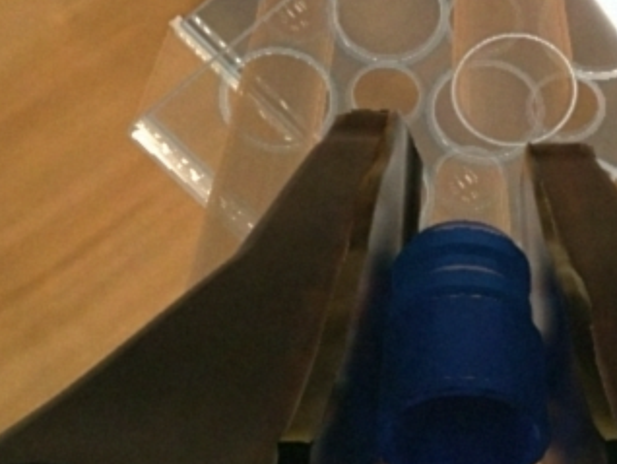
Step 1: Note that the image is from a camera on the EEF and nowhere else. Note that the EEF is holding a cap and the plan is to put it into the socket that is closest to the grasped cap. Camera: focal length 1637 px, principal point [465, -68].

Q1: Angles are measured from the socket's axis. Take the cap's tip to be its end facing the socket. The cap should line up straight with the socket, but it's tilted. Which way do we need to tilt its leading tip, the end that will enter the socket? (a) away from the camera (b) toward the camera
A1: a
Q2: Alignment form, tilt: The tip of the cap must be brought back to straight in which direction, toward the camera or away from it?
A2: The tip must be brought back 17° away from the camera.
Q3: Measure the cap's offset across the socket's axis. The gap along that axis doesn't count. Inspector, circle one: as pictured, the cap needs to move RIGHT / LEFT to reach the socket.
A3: Right
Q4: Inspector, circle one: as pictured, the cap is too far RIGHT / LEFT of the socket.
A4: Left
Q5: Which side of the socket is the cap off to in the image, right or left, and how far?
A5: Left, 5 mm
